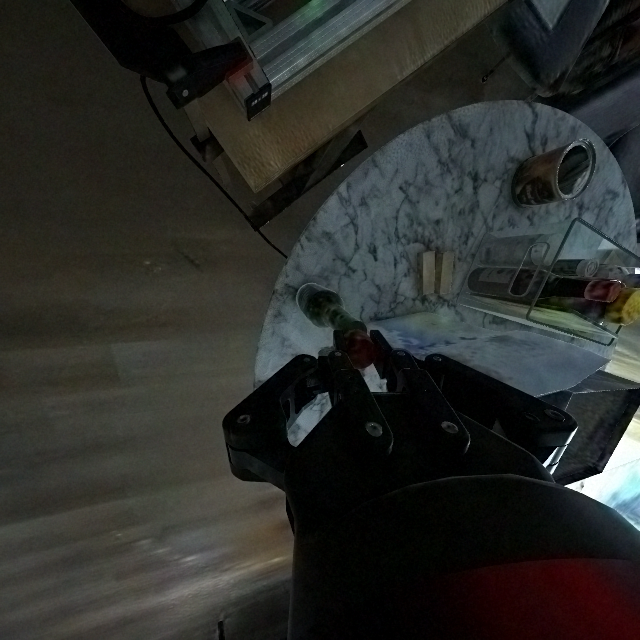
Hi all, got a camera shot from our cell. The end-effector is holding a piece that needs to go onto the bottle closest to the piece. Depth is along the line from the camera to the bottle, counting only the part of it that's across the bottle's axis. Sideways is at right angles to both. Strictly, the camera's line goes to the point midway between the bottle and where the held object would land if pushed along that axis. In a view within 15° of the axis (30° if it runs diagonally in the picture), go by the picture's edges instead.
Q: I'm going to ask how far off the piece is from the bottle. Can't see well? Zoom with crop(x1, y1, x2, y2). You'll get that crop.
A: crop(290, 290, 390, 390)
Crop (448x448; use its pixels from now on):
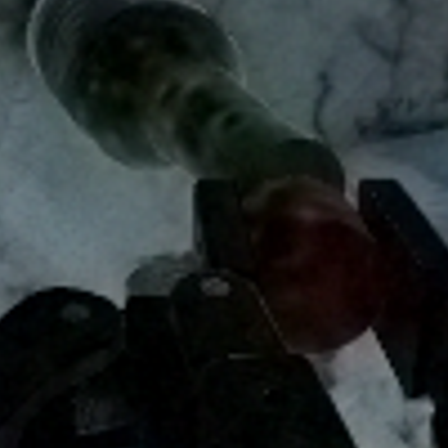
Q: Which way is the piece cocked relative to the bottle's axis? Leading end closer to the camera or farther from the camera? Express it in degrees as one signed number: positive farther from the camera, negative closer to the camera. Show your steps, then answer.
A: Leading end at (292, 240)
10 mm back along its center line: (302, 266)
If it were straight, that would be at (317, 262)
The difference has a component of 6.8 px closer to the camera
At about 5.02 px/mm, that's 6.8 / 5.02 = 1.4 mm
Its tail end leans asin(1.4 / 10) = 8° that way, so its leading end points farther from the camera
=> 8
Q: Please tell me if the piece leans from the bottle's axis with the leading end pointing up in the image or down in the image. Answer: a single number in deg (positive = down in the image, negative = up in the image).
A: -12
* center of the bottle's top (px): (294, 192)
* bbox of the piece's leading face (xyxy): [223, 175, 361, 301]
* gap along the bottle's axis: 11.1 mm
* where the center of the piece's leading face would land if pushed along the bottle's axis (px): (268, 218)
